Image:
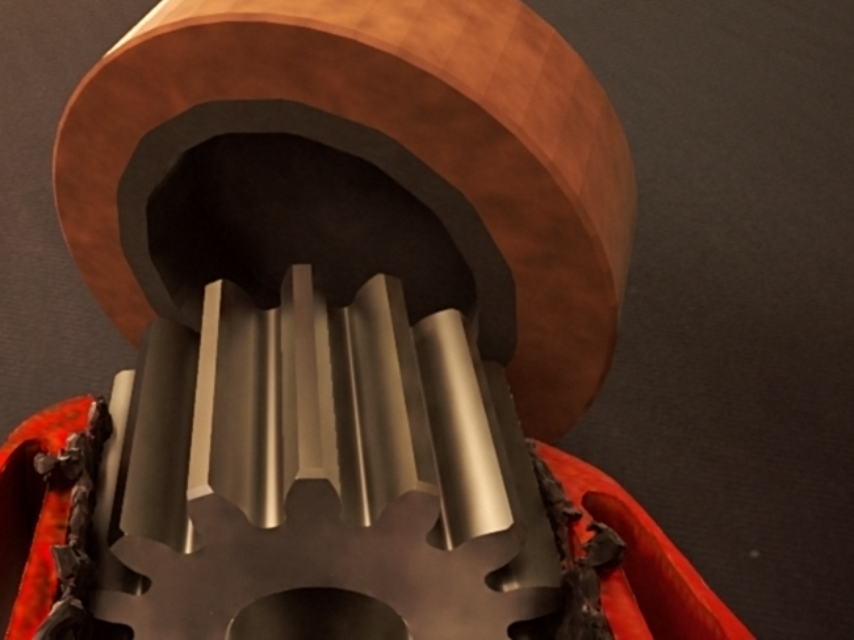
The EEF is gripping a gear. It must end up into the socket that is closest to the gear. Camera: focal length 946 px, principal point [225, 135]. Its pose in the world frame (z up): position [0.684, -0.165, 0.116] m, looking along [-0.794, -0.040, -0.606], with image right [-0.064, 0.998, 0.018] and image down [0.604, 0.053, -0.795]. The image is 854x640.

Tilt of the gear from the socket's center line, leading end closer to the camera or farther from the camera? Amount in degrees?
farther, 13°
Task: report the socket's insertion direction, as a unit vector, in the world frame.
[-0.93, 0.36, 0.00]
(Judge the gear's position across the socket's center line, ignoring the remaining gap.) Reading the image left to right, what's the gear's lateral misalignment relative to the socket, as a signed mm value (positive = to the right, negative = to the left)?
+7.9 mm
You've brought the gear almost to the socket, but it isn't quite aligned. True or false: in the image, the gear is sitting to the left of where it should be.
False
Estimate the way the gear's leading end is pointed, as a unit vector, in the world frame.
[-0.99, -0.02, -0.12]
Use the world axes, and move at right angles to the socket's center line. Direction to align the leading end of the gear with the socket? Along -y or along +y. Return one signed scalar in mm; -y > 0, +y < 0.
7.9
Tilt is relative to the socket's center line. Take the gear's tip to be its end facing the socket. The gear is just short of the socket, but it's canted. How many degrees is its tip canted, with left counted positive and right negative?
+20°
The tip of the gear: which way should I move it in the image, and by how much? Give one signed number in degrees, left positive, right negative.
-20°
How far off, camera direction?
3.3 mm too close to the camera.
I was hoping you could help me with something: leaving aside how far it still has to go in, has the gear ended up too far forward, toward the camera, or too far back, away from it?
forward
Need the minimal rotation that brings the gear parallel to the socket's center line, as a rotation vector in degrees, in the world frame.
[3, 7, -22]
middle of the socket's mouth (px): [301, 279]
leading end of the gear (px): [308, 418]
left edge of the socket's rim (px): [147, 198]
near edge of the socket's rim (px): [358, 155]
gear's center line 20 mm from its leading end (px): [315, 588]
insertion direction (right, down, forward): [0.42, -0.55, 0.73]
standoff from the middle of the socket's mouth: 20.2 mm
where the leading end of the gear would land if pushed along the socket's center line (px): [366, 293]
